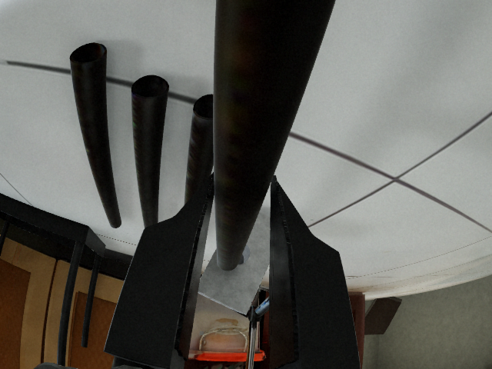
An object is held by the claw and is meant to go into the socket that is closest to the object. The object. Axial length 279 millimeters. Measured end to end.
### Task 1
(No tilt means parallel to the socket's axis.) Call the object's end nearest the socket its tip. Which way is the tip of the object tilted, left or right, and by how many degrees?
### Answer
Right, 3 degrees

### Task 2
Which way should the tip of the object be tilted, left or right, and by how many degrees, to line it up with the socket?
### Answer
Left, 3 degrees

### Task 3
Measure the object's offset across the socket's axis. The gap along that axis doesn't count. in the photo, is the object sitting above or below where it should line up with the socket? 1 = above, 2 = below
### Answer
2

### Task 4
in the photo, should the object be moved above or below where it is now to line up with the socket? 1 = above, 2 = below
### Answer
1

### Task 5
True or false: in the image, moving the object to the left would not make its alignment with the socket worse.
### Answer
False

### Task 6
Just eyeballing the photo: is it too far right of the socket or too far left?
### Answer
It's too far left.

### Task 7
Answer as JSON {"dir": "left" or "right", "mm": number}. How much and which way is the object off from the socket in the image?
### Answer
{"dir": "left", "mm": 8}
